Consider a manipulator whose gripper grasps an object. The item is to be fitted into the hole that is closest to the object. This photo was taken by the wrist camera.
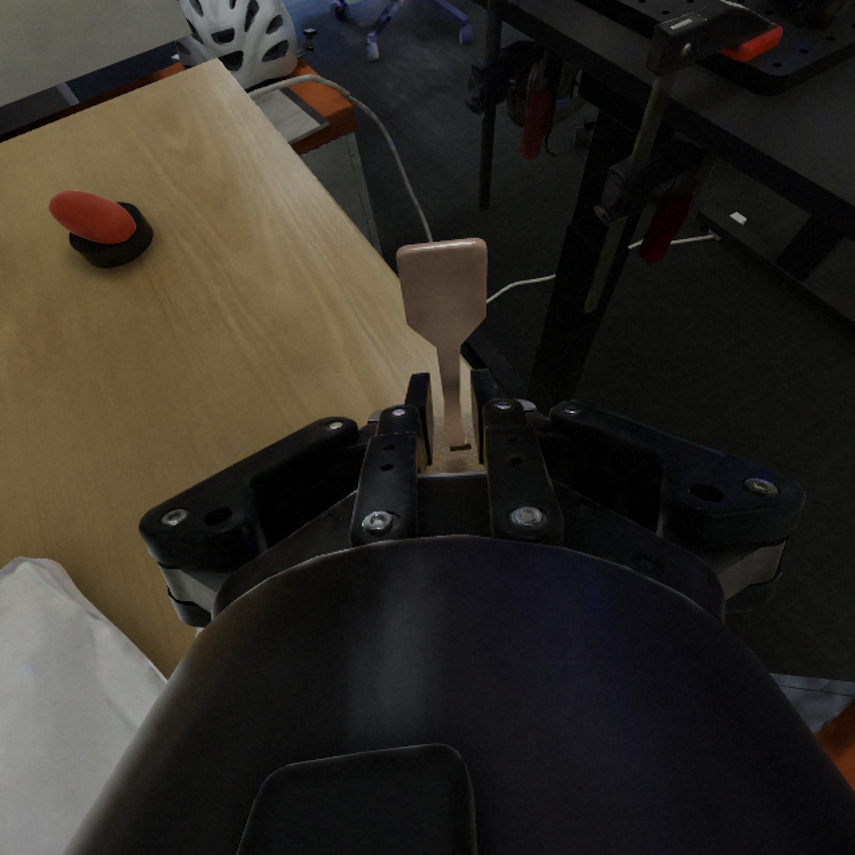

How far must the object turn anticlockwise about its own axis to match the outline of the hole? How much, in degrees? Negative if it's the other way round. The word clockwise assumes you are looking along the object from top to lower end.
1
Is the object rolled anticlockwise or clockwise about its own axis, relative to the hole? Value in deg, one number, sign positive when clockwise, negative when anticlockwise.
1
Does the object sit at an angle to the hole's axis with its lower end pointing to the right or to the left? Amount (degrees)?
0°
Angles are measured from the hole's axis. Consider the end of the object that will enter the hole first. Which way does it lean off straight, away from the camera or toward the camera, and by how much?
Away from the camera, 5°
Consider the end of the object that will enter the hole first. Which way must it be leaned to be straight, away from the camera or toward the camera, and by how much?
Toward the camera, 5°
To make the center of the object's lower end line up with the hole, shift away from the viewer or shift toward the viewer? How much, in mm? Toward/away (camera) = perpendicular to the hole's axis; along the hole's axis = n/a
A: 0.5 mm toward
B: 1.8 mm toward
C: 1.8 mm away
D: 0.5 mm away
C
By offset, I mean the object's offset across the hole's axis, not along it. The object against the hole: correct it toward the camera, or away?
away
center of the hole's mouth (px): (460, 447)
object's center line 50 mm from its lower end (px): (452, 408)
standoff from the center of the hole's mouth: 9.1 mm
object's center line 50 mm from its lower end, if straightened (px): (451, 399)
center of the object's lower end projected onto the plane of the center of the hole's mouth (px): (455, 450)
